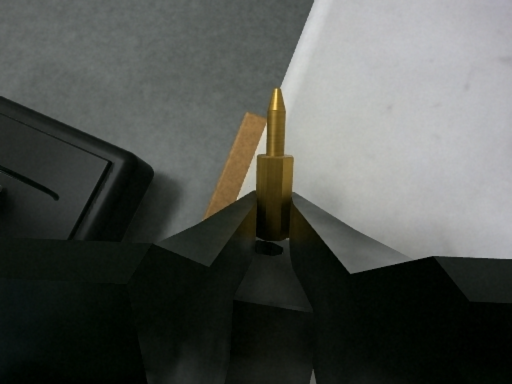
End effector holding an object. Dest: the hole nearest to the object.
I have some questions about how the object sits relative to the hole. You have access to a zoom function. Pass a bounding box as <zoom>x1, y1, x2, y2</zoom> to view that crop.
<zoom>180, 100, 370, 290</zoom>
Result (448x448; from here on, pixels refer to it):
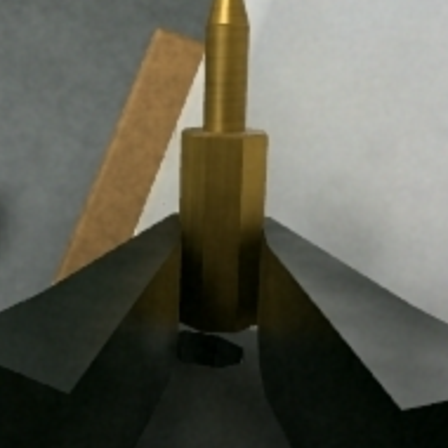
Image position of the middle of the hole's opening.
[201, 348]
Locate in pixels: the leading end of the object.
[217, 318]
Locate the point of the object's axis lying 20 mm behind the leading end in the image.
[222, 186]
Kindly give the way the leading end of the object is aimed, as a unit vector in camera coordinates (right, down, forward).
[-0.02, 0.97, 0.23]
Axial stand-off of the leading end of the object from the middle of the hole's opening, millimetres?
5.2 mm
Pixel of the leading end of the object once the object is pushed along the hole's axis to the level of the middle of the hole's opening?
[212, 350]
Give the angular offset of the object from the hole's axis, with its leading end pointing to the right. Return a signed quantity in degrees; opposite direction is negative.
7
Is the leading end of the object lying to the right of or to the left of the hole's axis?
right
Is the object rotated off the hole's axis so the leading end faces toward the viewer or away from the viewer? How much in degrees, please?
3° away
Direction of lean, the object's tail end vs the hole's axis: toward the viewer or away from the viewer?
toward
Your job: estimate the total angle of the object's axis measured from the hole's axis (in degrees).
8
